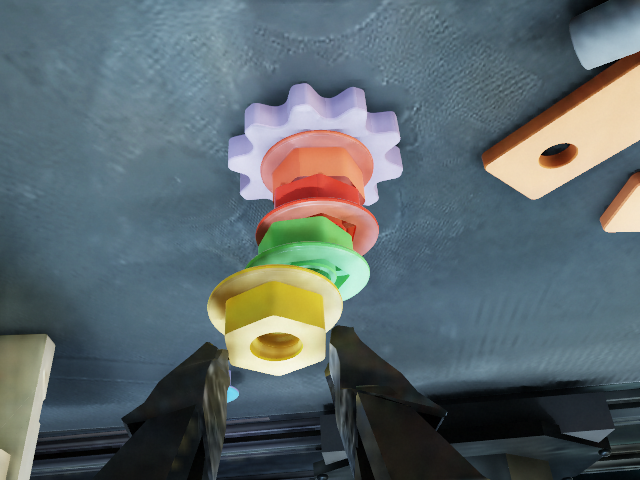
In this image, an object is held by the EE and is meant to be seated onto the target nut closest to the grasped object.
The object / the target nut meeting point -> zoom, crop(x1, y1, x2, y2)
crop(100, 110, 440, 450)
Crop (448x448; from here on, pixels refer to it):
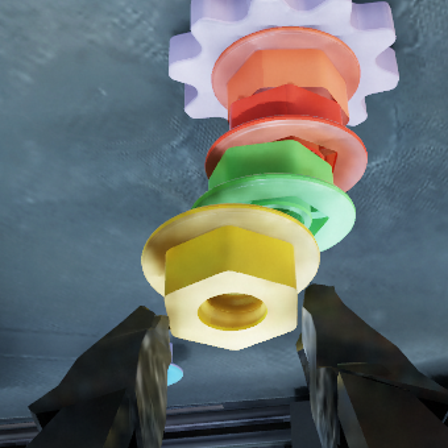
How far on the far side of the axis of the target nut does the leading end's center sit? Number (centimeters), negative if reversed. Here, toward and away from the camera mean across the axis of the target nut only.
-0.38
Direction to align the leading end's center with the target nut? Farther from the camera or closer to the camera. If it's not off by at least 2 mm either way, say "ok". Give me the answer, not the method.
Farther
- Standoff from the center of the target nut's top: 0.88 cm
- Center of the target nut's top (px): (272, 225)
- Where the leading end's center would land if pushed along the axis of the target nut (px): (230, 218)
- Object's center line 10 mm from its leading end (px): (232, 300)
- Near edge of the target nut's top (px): (272, 180)
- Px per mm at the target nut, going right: 4.9
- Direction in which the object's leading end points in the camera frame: [-0.07, -0.74, 0.67]
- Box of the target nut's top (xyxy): [188, 180, 356, 263]
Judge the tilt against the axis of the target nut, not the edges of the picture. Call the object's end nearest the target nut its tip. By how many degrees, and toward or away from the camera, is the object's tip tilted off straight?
9.1 degrees, away from the camera.
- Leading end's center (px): (231, 257)
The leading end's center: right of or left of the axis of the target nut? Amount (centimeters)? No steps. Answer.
Left, 0.84 cm
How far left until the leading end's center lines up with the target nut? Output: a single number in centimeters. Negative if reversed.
-0.84
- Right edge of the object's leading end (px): (319, 253)
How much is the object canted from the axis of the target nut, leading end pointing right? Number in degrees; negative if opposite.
-0.3
